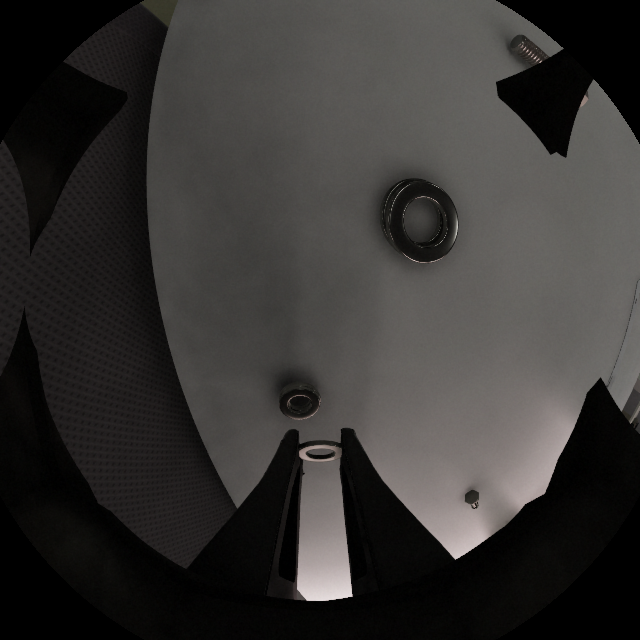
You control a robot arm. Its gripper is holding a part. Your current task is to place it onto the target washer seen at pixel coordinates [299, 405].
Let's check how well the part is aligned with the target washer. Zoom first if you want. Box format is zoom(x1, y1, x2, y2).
zoom(240, 360, 370, 490)
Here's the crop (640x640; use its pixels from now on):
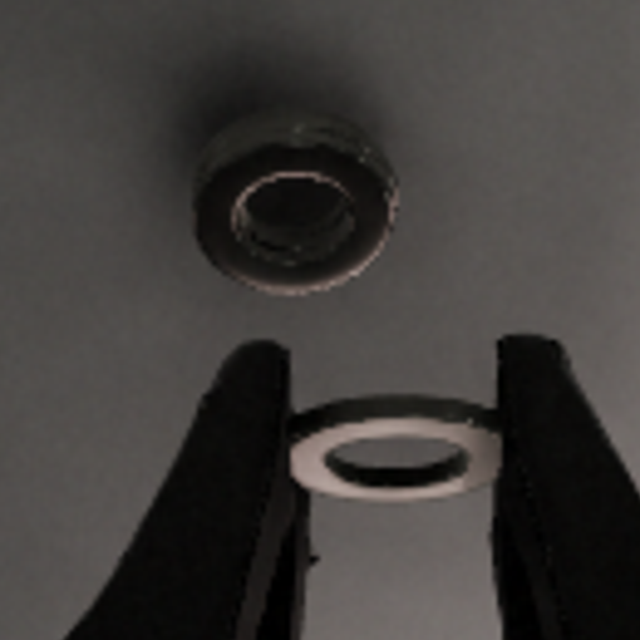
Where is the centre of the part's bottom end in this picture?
(395, 443)
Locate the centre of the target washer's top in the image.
(293, 223)
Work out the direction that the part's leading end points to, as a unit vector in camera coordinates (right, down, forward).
[-0.02, -0.61, 0.79]
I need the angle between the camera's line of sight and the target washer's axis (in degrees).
39
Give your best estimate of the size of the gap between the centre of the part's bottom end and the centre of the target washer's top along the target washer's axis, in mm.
27.5
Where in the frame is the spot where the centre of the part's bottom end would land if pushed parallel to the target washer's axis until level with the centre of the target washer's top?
(359, 232)
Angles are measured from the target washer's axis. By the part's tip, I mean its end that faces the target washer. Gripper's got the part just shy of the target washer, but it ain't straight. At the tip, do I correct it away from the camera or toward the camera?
Away
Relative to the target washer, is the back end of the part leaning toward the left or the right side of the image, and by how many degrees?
Toward the left side, 7 degrees
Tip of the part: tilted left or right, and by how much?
Right by 7°
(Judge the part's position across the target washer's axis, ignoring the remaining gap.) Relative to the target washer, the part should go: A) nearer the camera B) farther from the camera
A
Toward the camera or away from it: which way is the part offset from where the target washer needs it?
Away
